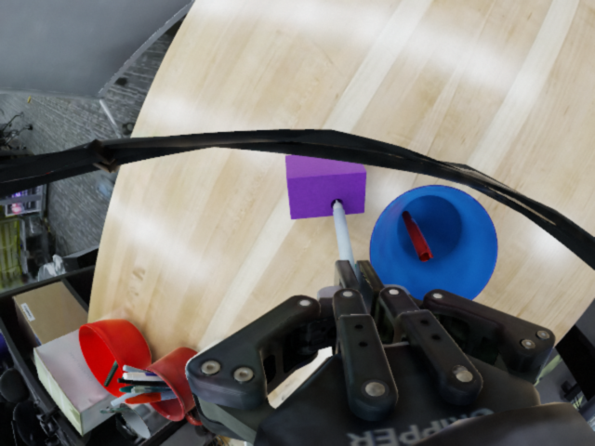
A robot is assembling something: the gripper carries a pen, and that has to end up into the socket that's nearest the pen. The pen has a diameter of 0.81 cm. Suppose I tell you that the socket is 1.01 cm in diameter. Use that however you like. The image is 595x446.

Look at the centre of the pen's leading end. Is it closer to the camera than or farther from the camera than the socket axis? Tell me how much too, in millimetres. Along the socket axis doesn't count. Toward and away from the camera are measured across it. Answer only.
Closer, 4.9 mm

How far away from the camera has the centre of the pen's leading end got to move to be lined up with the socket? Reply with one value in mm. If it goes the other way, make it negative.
4.9

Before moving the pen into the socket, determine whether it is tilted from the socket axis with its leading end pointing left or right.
Right

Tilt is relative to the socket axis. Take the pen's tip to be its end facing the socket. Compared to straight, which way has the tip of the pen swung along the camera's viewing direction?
Toward the camera

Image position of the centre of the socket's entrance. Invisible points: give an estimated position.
(337, 204)

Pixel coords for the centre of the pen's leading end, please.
(336, 200)

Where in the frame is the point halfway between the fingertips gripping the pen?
(350, 276)

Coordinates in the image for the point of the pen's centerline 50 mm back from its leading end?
(345, 250)

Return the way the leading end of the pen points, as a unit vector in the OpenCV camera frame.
[-0.01, -0.67, 0.74]

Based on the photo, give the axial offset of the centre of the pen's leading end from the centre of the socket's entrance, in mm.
1.2 mm

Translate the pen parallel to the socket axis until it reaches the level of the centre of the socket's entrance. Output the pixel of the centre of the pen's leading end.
(336, 199)

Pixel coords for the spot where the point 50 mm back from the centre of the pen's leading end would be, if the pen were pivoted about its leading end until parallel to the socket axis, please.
(349, 244)
